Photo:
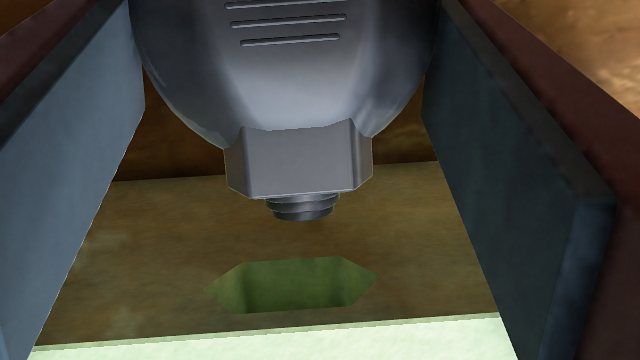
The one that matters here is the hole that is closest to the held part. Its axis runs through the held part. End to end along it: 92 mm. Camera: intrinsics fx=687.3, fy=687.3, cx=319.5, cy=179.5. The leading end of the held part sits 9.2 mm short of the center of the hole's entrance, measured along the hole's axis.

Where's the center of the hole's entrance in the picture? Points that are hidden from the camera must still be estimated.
[291, 282]
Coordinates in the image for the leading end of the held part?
[302, 212]
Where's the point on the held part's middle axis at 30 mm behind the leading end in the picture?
[287, 15]
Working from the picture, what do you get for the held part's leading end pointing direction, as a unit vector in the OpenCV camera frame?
[0.07, 0.96, 0.26]
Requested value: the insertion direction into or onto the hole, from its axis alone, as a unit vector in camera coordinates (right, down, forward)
[0.05, 0.97, 0.24]
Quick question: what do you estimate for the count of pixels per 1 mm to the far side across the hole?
2.5
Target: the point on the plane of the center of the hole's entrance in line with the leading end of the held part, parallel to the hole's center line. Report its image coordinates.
[306, 268]
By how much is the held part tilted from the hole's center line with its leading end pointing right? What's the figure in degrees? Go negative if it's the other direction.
1
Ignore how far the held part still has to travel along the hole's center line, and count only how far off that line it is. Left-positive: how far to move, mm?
2.4 mm
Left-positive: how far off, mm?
-2.4 mm
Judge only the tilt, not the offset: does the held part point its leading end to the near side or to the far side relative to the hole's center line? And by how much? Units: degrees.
far side, 1°
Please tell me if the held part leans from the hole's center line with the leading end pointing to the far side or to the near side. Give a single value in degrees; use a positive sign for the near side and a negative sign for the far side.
-1
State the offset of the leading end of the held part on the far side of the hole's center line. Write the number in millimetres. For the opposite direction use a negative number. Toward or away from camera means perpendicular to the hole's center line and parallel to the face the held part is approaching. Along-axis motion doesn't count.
5.5
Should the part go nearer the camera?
Yes
